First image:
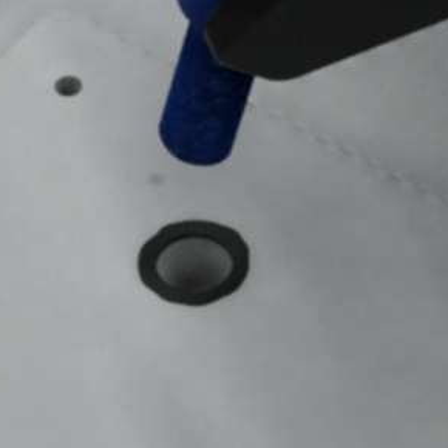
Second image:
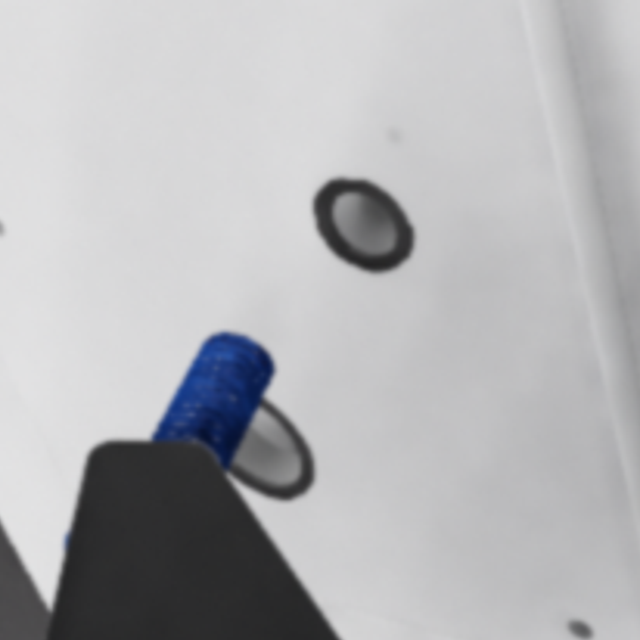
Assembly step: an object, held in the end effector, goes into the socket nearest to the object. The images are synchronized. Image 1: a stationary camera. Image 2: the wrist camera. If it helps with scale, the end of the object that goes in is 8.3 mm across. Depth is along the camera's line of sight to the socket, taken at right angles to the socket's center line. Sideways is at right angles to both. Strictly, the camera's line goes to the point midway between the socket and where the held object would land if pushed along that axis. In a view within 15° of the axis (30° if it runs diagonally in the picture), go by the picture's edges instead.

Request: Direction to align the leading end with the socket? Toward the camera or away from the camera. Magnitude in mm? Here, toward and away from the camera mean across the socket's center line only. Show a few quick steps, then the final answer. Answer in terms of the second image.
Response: The second image: leading end at [239, 357], socket at [361, 226]
The first image: leading end at [194, 139], socket at [194, 262]
Let g be the gap along the axis, d the offset away from the second image's camera, and s the offset to the right in the second image
s ≈ 0.5 mm
In the second image it looks 18.6 mm out along the axis: 0.7 g + 0.71 d = 18.6
In the first image it looks 13.2 mm out along the axis: 0.64 g - 0.77 d = 13.2
Solving: g = 23.9 mm, d = 2.7 mm
Answer: toward, 2.7 mm
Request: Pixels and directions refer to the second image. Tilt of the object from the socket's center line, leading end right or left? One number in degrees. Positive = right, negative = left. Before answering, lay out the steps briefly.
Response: Leading end at [239, 357]
10 mm back along its center line: [201, 426]
If it were straight, that would be at [183, 414]
The difference has a component of 21.4 px right
At about 9.88 px/mm, that's 21.4 / 9.88 = 2.2 mm
Its rear end leans asin(2.2 / 10) = 13° that way, so its leading end points left
Answer: -13
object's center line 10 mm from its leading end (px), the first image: [213, 73]
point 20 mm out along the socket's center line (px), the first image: [190, 145]
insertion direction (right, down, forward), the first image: [0.06, 0.68, 0.73]
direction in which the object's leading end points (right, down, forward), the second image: [0.44, -0.70, 0.57]
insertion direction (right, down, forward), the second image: [0.62, -0.58, 0.53]
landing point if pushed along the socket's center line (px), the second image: [353, 240]
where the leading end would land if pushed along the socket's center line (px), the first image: [198, 279]
